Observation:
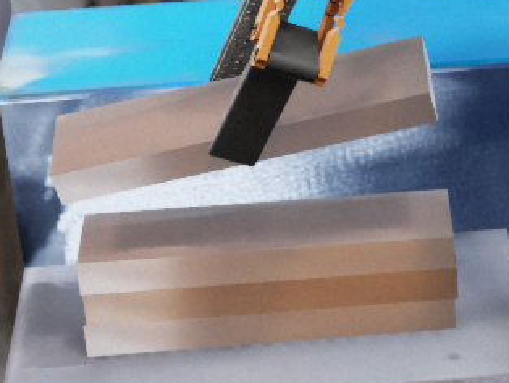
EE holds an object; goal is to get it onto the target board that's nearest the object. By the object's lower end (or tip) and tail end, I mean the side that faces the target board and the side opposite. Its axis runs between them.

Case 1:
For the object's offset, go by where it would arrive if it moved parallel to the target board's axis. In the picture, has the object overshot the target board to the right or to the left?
It has overshot to the left.

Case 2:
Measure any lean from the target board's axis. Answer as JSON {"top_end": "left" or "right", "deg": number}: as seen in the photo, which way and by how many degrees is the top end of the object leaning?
{"top_end": "left", "deg": 11}

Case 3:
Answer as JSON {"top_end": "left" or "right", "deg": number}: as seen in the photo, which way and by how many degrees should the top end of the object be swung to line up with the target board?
{"top_end": "right", "deg": 11}

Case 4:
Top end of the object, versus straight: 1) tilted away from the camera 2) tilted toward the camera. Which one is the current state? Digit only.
2

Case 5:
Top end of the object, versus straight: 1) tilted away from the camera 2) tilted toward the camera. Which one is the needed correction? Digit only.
1

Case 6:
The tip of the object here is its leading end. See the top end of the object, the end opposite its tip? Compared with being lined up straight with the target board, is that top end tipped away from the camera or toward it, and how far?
Toward the camera, 9 degrees.
